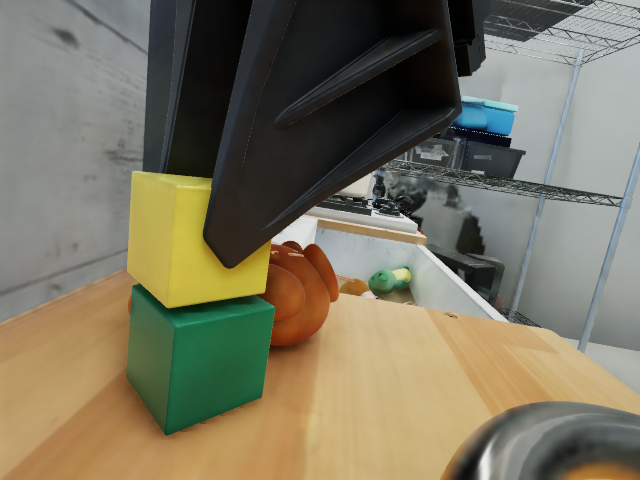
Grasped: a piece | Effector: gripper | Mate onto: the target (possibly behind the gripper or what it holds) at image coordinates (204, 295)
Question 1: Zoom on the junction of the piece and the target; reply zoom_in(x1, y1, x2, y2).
zoom_in(50, 130, 330, 410)
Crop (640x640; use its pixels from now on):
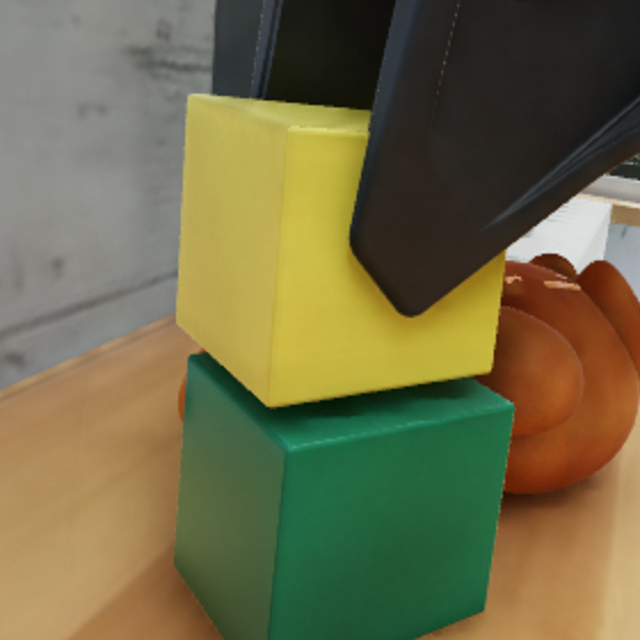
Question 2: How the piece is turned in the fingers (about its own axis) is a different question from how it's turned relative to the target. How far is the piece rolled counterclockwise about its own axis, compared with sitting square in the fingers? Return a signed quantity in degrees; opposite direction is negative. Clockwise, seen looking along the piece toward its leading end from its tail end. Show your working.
Across its leading end, its midline runs from (215, 363) to (430, 338)
Square in the fingers, that would run from (215, 362) to (431, 338)
So it's rolled about 1° counterclockwise
=> 1
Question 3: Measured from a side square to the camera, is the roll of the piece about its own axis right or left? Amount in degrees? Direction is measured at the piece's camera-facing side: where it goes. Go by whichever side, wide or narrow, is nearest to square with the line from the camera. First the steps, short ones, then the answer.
Across its leading end, its midline runs from (215, 363) to (430, 338)
Square to the camera, that would run from (210, 343) to (446, 354)
So it's rolled about 27° right
=> right, 27 deg
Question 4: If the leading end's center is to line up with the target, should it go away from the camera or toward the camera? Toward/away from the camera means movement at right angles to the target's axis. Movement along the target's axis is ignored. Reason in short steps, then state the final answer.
Leading end at (333, 349), target at (353, 378)
Gap along the axis ≈ 2.6 mm
Pushed straight on, it lands at (331, 368)
Its miss has a component of 8.5 px away from the camera
Scale that way ≈ 2.91 px/mm
Offset = 8.5 / 2.91 = 2.9 mm
=> toward
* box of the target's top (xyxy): [184, 330, 519, 449]
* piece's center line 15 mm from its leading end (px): (343, 233)
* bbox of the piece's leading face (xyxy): [173, 307, 493, 411]
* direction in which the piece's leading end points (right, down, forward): [-0.15, 0.97, 0.19]
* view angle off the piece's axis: 70 deg
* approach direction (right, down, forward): [-0.16, 0.97, 0.19]
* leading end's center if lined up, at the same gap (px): (355, 358)
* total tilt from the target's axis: 1 deg
